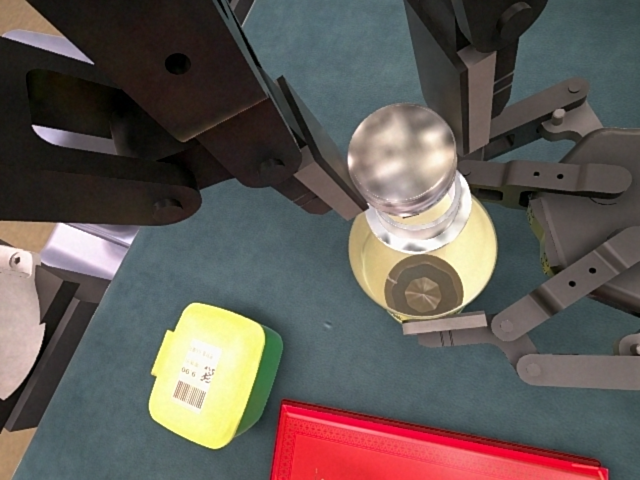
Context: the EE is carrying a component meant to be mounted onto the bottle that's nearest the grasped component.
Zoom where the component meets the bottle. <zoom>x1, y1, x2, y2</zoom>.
<zoom>320, 70, 520, 270</zoom>
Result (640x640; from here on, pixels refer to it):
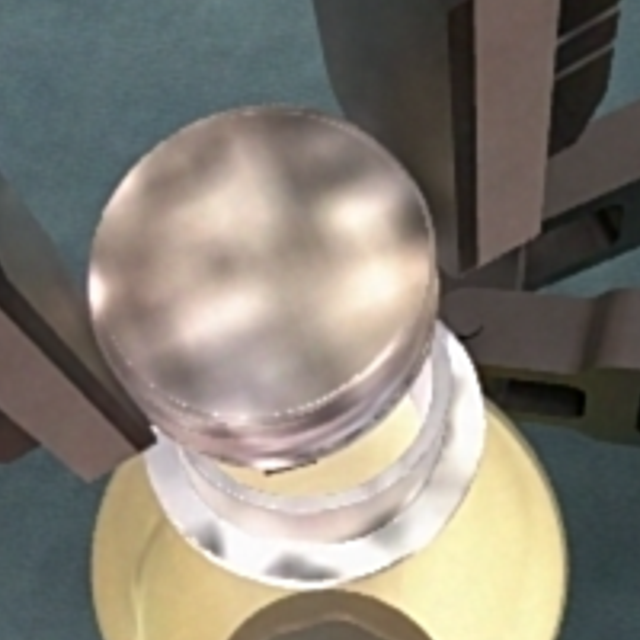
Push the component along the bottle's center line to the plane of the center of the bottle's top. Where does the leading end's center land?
(270, 328)
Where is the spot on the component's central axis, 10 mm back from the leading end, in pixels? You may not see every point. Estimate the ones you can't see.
(255, 275)
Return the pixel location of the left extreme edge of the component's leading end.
(112, 340)
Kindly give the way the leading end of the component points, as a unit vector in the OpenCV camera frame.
[0.31, 0.11, 0.95]
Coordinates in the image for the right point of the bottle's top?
(452, 355)
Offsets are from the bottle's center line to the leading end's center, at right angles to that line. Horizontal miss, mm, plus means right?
-2.2 mm
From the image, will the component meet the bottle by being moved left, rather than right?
No
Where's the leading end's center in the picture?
(268, 311)
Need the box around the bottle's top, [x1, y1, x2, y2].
[164, 251, 453, 514]
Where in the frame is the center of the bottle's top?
(303, 379)
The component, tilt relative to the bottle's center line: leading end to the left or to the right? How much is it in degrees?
Right, 3 degrees
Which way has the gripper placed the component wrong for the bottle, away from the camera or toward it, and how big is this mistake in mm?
Away from the camera, 5.3 mm.
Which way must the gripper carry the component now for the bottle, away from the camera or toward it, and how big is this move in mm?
Toward the camera, 5.3 mm.
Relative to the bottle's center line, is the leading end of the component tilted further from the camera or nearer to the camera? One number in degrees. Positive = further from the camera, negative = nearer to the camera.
9
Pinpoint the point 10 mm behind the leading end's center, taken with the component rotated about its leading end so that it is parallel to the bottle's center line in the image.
(259, 255)
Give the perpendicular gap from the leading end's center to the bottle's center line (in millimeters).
5.8 mm
